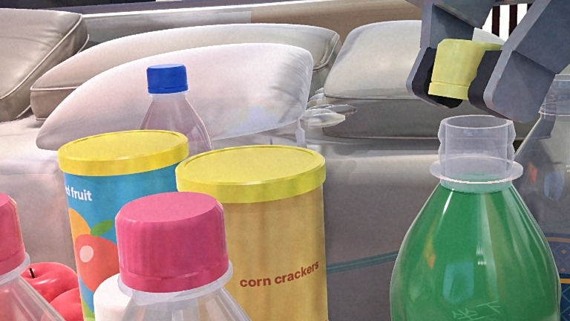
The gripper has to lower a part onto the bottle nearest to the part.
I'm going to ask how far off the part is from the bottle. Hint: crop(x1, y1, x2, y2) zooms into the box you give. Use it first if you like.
crop(410, 20, 550, 160)
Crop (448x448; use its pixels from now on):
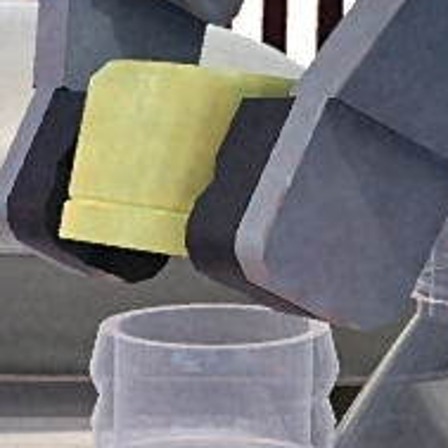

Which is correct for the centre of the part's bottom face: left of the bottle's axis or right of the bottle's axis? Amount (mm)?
Left, 1.3 mm

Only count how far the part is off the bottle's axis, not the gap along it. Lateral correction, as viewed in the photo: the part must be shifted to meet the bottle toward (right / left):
Right

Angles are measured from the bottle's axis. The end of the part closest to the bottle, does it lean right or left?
It leans left.

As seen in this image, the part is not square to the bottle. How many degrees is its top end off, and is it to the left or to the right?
9.5 degrees, to the right

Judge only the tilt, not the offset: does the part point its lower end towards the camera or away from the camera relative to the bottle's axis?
Towards

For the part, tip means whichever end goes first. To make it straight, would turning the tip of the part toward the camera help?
No

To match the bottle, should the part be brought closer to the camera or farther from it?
Farther

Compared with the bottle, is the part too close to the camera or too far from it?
Too close
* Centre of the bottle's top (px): [213, 325]
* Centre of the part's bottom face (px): [201, 258]
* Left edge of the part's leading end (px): [59, 236]
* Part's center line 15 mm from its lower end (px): [227, 120]
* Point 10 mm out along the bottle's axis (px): [214, 237]
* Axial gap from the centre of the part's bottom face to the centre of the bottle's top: 9.0 mm
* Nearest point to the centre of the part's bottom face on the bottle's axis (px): [214, 246]
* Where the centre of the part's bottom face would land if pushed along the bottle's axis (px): [200, 339]
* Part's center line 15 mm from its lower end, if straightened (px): [203, 119]
